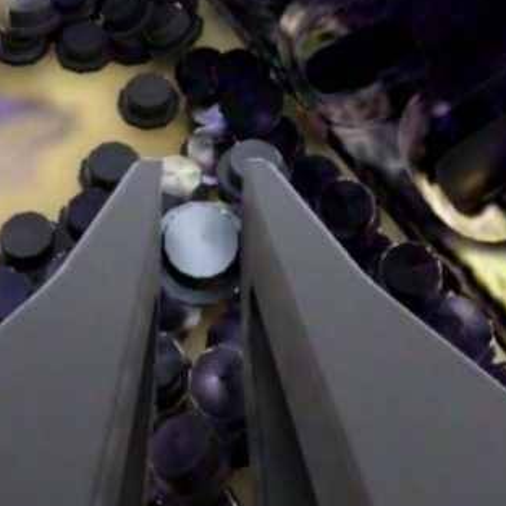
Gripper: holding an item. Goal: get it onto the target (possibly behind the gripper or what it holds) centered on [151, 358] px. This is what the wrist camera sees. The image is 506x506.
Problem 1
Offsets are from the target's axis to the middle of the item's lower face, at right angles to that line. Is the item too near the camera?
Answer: Yes
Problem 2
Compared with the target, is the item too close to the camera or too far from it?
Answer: Too close
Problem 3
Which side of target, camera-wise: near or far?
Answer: Near.
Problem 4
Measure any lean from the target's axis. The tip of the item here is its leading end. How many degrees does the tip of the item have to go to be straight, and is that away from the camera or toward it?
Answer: 12.7°, toward the camera
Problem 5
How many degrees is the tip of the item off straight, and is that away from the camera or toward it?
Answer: 12.7°, away from the camera
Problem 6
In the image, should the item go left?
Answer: Yes
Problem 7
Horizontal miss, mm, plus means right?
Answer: 5.7 mm
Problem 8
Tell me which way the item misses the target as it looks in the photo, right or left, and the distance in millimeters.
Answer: Right, 5.7 millimeters
